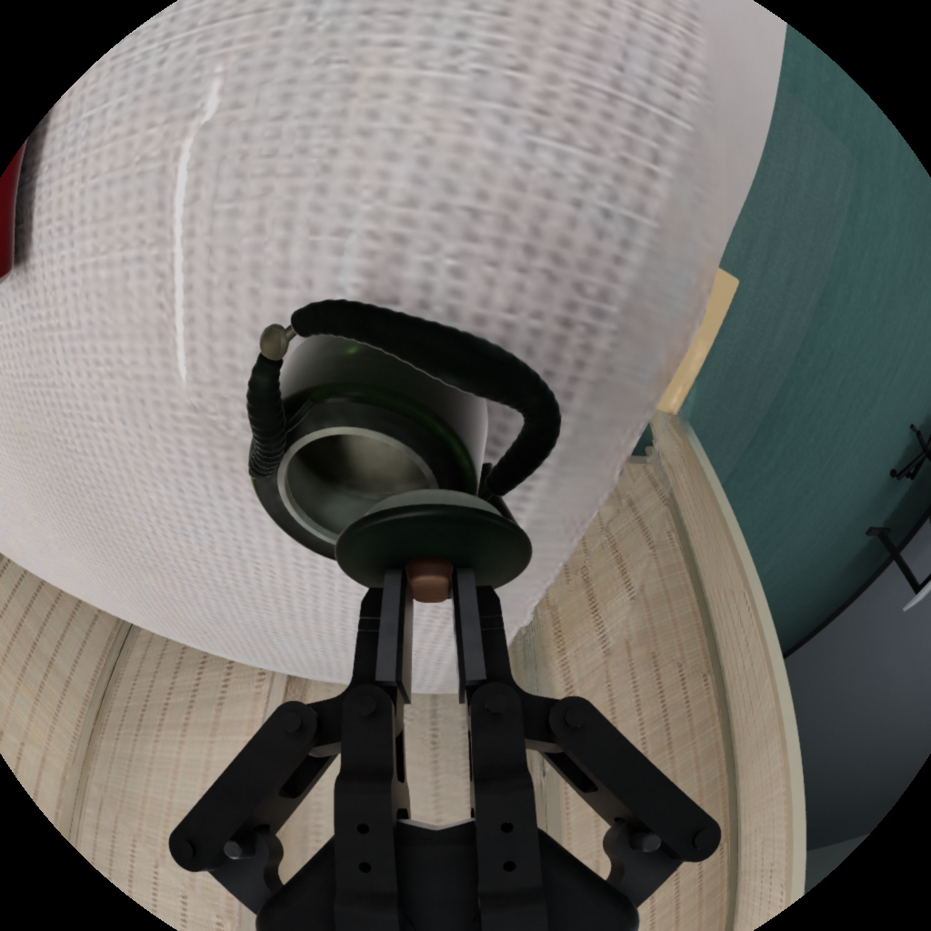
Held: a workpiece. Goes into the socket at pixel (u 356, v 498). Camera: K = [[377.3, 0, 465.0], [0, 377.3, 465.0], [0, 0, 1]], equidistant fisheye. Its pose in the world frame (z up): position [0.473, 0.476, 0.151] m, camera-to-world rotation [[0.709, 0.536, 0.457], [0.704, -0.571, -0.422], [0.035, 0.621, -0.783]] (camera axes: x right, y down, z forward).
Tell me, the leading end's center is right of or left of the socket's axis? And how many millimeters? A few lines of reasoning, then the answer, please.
Leading end at (433, 530), socket at (356, 498)
Gap along the axis ≈ 11.5 mm
Pushed straight in, it lands at (434, 505)
Its miss has a component of 78.3 px right
Scale that way ≈ 2.85 px/mm
Offset = 78.3 / 2.85 = 27.5 mm
=> 27.5 mm right

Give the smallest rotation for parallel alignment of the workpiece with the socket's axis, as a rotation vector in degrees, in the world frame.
[-7, -9, 0]

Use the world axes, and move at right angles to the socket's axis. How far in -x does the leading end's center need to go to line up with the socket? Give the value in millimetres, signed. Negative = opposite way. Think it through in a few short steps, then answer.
Move right ≈ -27.5 mm, along [0.85, 0.52, 0.00]
Move away from the camera ≈ 2.4 mm, along [0.52, -0.85, 0.00]
x: -27.5 × 0.85 + 2.4 × 0.52 = -22.1 mm
=> +22.1

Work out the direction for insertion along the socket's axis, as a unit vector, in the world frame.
[0.00, 0.00, -1.00]

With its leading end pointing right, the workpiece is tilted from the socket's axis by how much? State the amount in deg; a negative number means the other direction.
-4

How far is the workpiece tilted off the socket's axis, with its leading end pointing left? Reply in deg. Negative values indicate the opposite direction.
+4

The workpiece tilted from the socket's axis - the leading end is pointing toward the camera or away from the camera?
toward

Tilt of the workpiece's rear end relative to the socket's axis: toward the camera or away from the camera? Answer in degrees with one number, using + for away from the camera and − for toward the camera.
+10

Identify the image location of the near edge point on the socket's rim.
(360, 435)

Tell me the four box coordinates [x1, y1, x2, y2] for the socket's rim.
[285, 435, 432, 547]

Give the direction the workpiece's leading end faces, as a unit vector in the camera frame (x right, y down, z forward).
[-0.05, -0.76, 0.65]

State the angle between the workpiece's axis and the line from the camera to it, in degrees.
59

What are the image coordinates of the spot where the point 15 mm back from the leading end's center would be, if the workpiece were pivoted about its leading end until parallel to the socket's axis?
(432, 566)

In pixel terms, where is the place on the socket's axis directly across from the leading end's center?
(350, 522)

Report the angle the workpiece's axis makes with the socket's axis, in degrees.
11
